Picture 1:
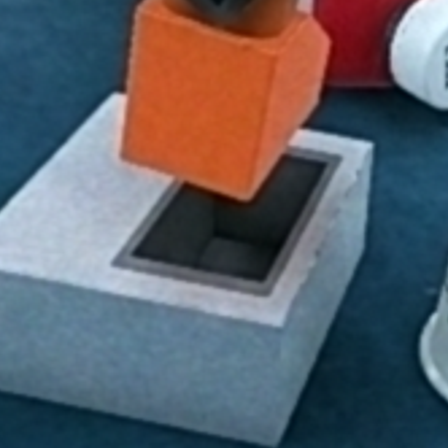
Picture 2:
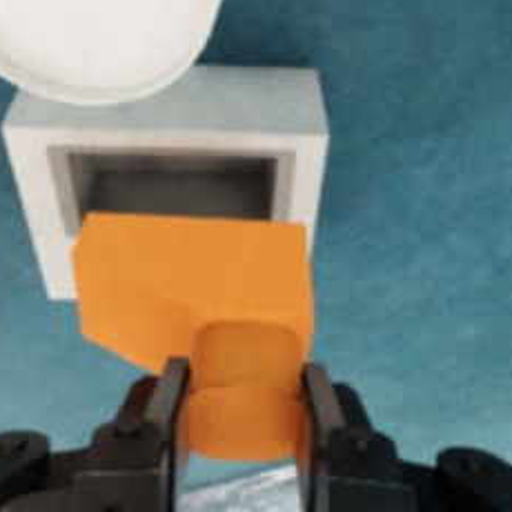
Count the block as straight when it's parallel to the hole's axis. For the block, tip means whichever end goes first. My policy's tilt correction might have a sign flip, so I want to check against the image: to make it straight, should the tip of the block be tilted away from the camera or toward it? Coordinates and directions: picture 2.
The tip should be tilted toward the camera.
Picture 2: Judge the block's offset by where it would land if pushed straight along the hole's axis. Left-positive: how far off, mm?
-8.7 mm
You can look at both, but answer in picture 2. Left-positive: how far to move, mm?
8.7 mm
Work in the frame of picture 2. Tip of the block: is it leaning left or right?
Right.
